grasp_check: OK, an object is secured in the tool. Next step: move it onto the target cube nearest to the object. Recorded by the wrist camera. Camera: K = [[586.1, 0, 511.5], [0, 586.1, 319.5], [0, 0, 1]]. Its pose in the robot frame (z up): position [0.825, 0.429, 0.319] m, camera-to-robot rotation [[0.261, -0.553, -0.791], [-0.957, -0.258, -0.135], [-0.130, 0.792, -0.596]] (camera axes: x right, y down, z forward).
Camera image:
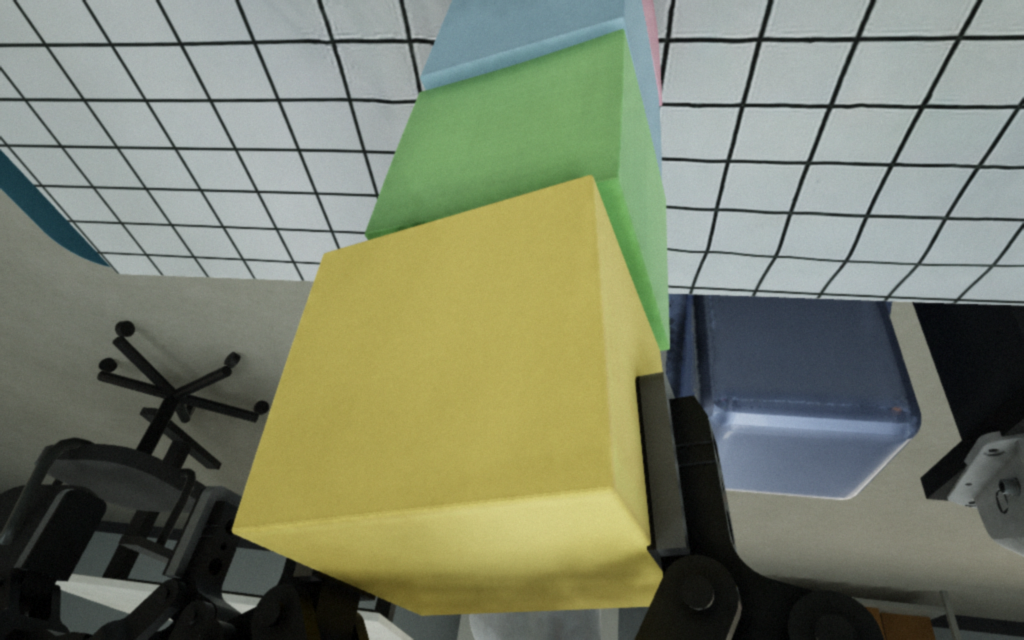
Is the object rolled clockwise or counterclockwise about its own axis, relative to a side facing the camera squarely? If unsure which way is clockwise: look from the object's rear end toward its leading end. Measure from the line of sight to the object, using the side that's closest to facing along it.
Counterclockwise
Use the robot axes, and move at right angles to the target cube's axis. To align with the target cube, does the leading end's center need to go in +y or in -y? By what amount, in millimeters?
-y, 6.4 mm
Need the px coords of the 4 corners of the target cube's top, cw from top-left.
[358, 236], [619, 179], [672, 352], [467, 373]
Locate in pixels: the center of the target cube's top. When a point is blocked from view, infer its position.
[526, 298]
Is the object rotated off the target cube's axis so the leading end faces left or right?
Left
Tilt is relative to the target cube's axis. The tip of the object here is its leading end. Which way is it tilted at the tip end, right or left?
left
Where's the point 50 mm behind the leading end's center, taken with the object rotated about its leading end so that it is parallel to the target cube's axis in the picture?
[475, 475]
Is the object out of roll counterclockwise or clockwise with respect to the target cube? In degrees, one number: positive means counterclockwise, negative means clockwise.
1
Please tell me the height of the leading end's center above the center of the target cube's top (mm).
7.8 mm
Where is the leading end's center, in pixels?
[505, 305]
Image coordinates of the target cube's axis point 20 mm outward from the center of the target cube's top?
[517, 354]
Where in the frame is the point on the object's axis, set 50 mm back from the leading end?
[494, 475]
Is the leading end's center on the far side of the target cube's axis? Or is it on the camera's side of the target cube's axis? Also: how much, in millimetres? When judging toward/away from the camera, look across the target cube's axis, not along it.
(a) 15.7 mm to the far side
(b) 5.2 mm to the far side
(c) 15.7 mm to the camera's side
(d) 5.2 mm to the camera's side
d
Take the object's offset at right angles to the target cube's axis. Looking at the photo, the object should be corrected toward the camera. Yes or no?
No
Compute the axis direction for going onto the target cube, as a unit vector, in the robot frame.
[0.00, 0.00, -1.00]
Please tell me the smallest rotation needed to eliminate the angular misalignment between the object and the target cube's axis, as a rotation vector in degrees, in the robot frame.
[-5, -2, 0]
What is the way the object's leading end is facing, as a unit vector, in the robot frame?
[-0.04, 0.08, -1.00]
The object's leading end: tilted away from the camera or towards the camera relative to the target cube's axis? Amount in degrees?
Away, 1 degree
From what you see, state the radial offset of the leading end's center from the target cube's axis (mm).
7.6 mm
